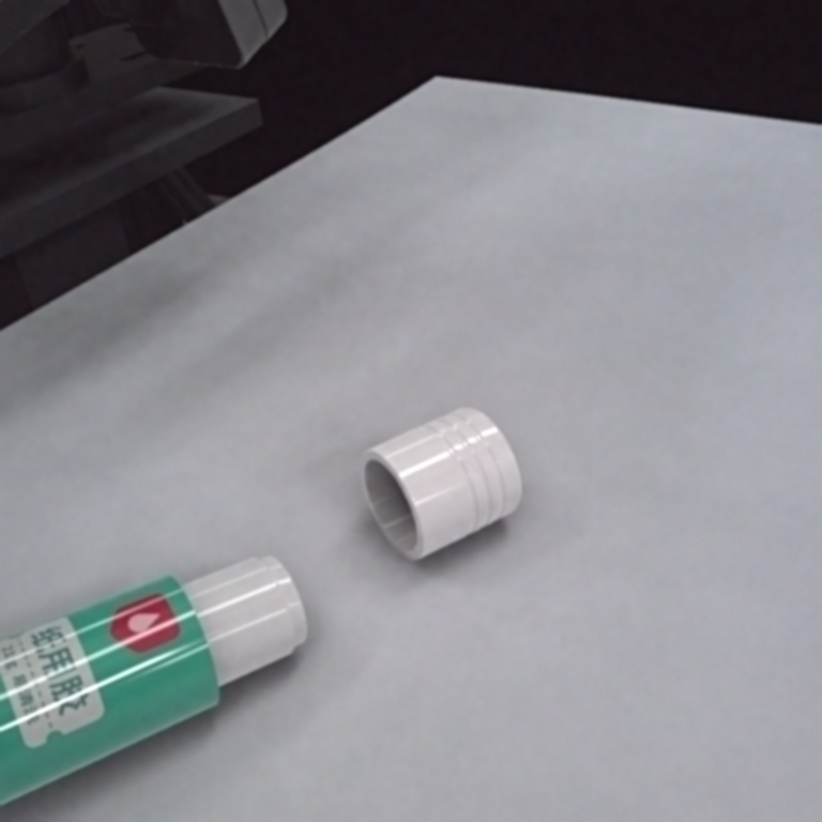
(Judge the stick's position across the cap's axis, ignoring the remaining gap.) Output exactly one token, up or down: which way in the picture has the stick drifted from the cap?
down
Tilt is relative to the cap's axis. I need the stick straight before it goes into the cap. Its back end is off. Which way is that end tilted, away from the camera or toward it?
Toward the camera.
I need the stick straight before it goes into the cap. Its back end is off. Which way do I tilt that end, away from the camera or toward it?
Away from the camera.
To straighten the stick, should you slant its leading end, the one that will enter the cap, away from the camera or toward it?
toward
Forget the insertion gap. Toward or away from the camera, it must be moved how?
Away from the camera
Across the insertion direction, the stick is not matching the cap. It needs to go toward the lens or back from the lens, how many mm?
Back from the lens, 4.4 mm.
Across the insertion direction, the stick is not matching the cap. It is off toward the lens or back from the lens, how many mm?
Toward the lens, 4.4 mm.
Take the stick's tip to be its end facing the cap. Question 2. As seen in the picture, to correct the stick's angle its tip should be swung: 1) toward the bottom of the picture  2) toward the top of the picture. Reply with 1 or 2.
2
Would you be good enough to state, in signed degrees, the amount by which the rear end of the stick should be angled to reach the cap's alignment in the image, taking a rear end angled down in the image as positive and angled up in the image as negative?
+3°
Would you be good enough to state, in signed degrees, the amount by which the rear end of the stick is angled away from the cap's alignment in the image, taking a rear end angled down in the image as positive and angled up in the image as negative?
-3°
